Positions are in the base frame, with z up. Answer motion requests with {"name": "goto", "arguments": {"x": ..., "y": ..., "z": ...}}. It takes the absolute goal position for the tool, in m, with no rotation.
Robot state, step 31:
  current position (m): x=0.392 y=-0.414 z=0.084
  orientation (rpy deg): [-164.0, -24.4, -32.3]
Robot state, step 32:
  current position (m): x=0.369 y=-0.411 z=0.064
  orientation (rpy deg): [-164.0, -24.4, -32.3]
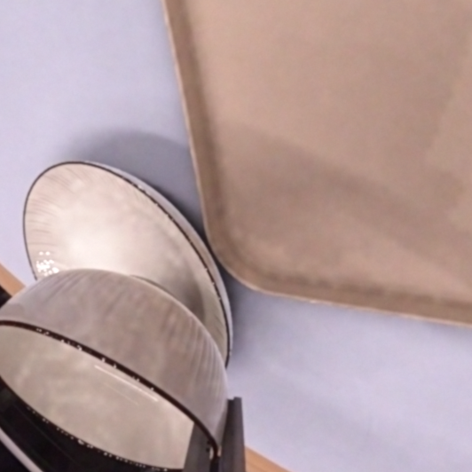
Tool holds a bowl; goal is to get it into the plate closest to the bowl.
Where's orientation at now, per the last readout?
[-164.0, -24.4, -32.3]
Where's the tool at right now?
x=0.369 y=-0.411 z=0.064
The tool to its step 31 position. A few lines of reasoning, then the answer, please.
Now at x=0.369 y=-0.411 z=0.064
Move by x=0.023 y=-0.003 z=0.020
x: 0.369 + 0.023 = 0.392
y: -0.411 - 0.003 = -0.414
z: 0.064 + 0.020 = 0.084
=> {"name": "goto", "arguments": {"x": 0.392, "y": -0.414, "z": 0.084}}
